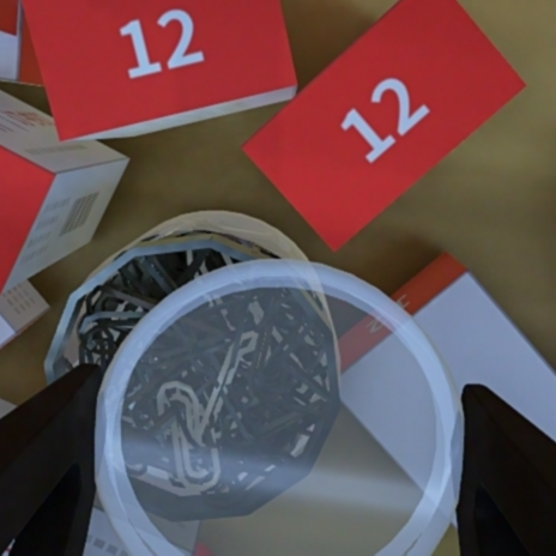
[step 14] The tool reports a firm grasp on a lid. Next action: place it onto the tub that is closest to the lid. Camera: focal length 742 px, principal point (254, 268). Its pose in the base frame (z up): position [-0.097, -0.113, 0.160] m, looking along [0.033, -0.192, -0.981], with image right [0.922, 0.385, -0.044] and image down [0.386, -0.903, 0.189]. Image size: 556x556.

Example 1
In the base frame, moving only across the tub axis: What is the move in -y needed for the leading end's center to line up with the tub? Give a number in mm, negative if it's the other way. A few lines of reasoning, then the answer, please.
Move right ≈ -15.0 mm, along [0.98, 0.21, 0.00]
Move away from the camera ≈ -2.9 mm, along [0.21, -0.98, 0.00]
y: -15.0 × 0.21 + -2.9 × -0.98 = -0.3 mm
Answer: 0.3
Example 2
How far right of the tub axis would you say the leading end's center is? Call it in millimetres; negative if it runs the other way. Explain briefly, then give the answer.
Leading end at (277, 433), tub at (191, 386)
Gap along the axis ≈ 5.7 mm
Pushed straight on, it lands at (277, 419)
Its miss has a component of 90.9 px right
Scale that way ≈ 6.06 px/mm
Offset = 90.9 / 6.06 = 15.0 mm
Answer: 15.0
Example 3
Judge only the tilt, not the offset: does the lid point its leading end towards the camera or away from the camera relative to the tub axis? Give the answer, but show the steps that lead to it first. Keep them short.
If it were straight, the lid would be seen about 24° from end-on
It's seen about 17° from end-on
Its back end leans 24 - 17 = 7° towards the camera, so its leading end points away from the camera
Answer: away
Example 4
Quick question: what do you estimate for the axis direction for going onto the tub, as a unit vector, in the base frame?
[0.00, 0.00, -1.00]
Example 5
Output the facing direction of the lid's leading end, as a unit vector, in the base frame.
[0.04, -0.11, -0.99]
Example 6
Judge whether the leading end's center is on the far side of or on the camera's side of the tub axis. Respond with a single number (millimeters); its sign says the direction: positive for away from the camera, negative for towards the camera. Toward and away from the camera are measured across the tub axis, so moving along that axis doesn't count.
2.9
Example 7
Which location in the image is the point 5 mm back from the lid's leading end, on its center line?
(277, 443)
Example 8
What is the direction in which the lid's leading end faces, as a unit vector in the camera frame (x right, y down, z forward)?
[0.04, -0.08, 1.00]
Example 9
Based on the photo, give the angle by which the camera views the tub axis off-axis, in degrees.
21 degrees
